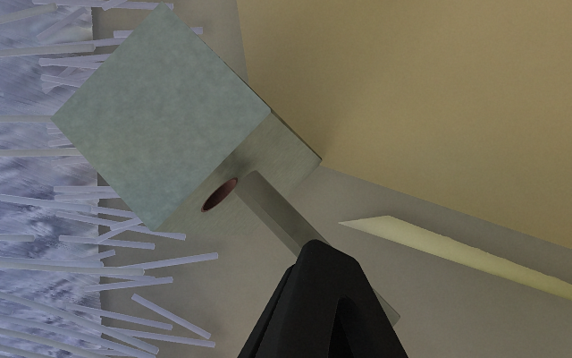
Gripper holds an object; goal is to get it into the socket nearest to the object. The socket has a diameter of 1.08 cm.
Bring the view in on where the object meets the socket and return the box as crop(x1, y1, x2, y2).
crop(180, 80, 350, 250)
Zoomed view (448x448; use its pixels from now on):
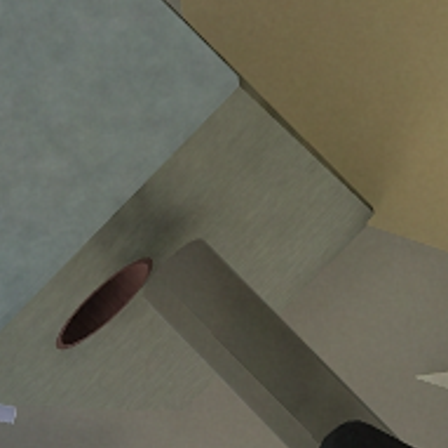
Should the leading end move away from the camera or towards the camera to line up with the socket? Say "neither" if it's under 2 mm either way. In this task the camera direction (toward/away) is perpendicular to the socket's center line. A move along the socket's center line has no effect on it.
neither
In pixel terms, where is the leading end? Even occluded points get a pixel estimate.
[171, 266]
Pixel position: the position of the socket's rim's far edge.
[115, 313]
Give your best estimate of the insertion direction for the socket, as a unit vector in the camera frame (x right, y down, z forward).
[-0.69, -0.70, 0.20]
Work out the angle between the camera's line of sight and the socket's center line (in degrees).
75 deg
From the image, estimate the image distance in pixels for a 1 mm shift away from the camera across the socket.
2.7
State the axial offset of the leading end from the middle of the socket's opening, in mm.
2.0 mm
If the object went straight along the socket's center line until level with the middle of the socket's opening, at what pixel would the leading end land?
[157, 252]
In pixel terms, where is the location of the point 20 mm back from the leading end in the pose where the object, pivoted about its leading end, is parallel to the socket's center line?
[317, 419]
